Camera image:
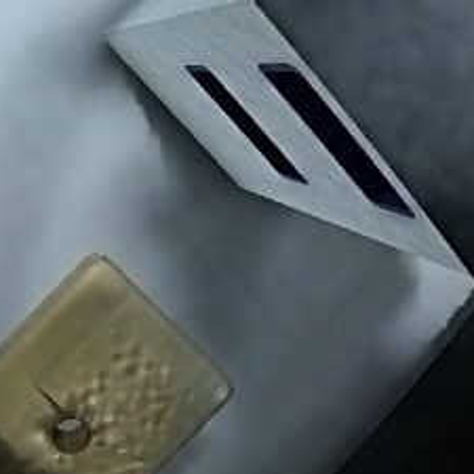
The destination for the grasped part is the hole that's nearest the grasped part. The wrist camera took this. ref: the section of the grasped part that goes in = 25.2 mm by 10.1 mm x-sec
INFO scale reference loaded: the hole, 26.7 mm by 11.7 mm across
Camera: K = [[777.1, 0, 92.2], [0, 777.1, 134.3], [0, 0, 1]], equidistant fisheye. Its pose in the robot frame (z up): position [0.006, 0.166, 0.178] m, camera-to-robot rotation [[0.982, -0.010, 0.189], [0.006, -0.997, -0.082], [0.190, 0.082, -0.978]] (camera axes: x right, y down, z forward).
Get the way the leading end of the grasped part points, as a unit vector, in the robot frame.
[0.72, 0.70, -0.01]

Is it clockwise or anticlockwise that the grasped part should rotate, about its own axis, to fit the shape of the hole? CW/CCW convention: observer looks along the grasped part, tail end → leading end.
Clockwise

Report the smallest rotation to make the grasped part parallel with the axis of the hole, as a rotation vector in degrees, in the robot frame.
[1, -1, 0]

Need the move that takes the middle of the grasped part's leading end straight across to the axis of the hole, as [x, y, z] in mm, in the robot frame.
[1.6, -1.6, -4.3]

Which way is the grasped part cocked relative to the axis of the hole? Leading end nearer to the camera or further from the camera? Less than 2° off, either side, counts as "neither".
neither

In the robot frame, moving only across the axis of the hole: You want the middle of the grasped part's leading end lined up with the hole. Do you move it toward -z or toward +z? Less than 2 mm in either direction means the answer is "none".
-z

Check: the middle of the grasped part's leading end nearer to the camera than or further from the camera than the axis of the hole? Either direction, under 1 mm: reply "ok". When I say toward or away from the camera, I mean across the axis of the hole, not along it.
Nearer

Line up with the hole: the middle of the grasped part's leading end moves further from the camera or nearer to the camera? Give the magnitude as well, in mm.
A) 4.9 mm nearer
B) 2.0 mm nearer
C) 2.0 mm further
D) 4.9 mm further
D
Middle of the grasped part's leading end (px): (168, 316)
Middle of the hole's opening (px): (337, 141)
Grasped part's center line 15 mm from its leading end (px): (84, 398)
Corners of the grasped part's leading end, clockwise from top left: (96, 245), (222, 369), (242, 388), (104, 253)
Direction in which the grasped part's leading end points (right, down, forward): [0.71, -0.70, 0.09]

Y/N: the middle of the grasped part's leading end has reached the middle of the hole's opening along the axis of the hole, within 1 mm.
No
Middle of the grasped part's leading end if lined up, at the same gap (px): (169, 317)
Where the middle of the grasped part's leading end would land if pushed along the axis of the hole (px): (343, 132)
